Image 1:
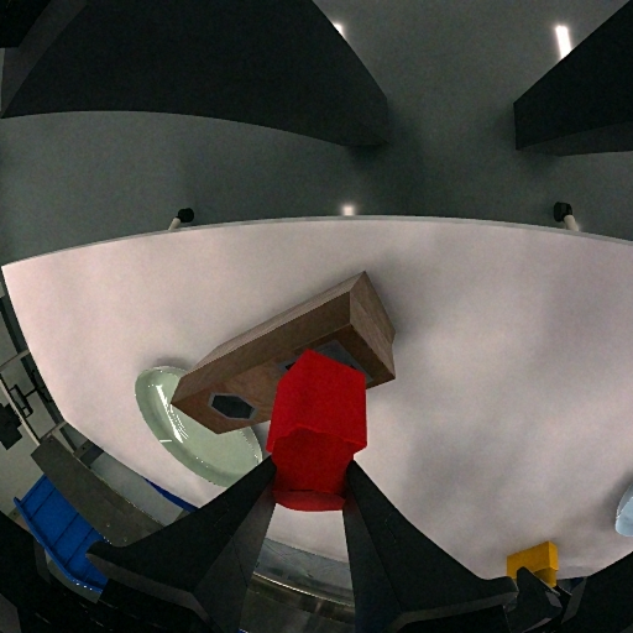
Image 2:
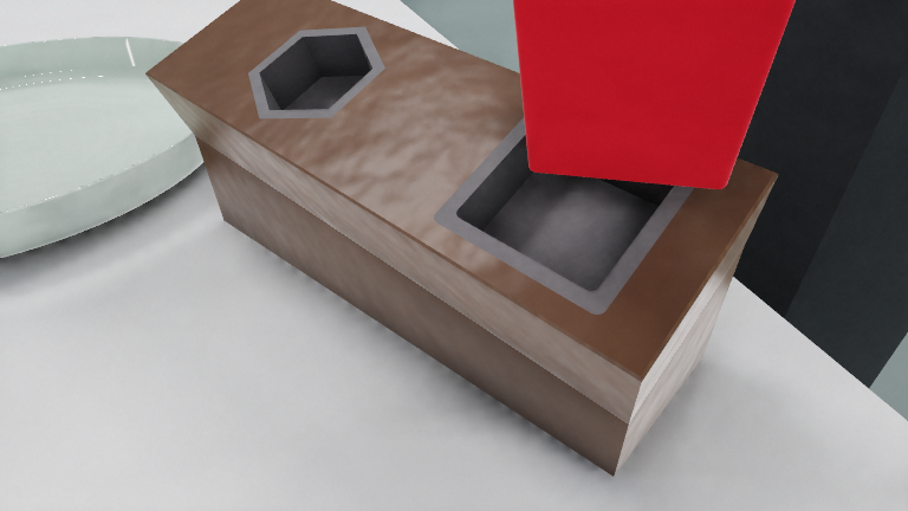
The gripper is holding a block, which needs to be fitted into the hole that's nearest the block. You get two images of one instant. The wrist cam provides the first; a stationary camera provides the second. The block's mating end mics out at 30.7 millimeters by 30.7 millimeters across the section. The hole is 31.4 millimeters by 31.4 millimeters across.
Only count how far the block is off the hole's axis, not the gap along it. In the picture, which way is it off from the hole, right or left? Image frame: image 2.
right
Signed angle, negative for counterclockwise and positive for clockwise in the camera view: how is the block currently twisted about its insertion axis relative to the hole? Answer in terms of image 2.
-24°
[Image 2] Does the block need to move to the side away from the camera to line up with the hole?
No
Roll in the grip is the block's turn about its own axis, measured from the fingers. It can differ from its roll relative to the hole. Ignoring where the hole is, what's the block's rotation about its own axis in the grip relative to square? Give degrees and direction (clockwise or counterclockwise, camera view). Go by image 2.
29° clockwise
